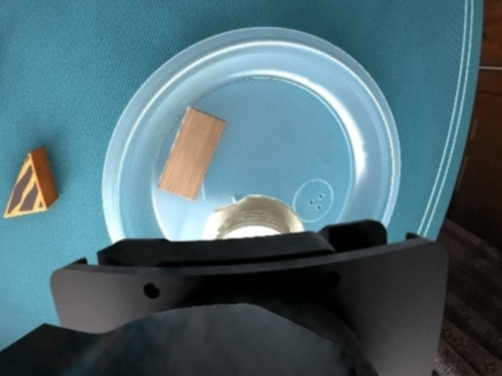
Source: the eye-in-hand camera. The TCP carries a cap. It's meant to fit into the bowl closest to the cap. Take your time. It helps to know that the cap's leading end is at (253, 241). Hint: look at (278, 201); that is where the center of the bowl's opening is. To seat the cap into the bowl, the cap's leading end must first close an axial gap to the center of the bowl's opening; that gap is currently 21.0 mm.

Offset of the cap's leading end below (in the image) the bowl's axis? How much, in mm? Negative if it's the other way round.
16.4

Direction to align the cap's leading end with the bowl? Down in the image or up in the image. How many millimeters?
up, 16.4 mm

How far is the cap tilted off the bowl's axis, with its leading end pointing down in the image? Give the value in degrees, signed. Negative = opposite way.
-2

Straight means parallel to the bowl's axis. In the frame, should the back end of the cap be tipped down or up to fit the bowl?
up
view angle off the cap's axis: 31°
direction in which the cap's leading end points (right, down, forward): [0.02, -0.21, 0.98]
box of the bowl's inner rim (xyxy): [118, 43, 393, 318]
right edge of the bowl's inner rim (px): (392, 185)
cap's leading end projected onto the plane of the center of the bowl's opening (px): (244, 227)

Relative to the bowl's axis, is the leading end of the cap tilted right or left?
right

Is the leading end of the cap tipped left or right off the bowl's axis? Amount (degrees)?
right, 16°

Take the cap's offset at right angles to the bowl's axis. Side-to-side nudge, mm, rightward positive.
23.5 mm

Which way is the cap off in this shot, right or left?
It's off to the left.
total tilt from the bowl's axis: 16°
